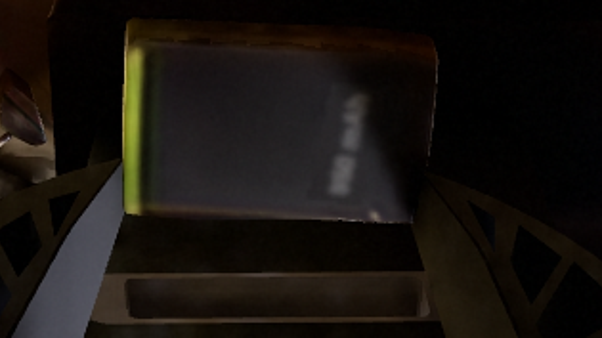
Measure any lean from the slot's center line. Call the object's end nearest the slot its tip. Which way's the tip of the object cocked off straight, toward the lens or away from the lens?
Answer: Toward
